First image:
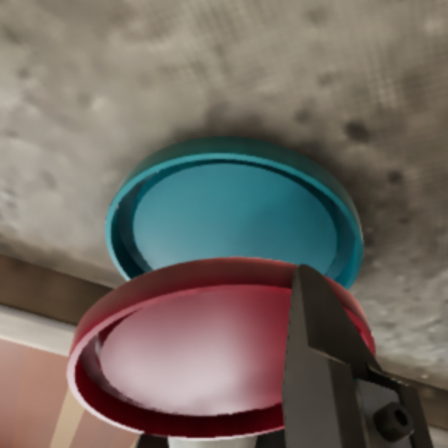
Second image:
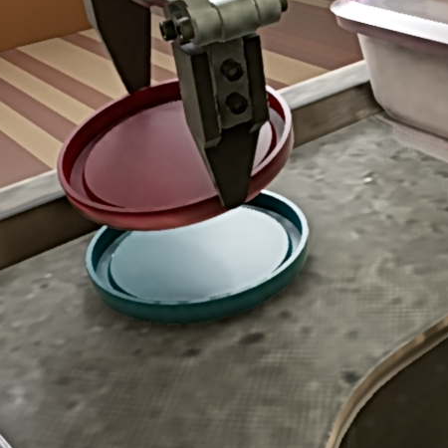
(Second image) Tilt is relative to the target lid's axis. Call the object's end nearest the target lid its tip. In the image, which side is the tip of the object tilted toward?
Right
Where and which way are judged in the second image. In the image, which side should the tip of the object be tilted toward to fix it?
Left
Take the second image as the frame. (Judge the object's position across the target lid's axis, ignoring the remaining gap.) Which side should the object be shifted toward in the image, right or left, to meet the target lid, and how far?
Right, 1.6 mm
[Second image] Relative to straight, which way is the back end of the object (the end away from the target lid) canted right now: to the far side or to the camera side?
Camera side
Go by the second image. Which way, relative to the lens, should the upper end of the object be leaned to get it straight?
Away from the lens
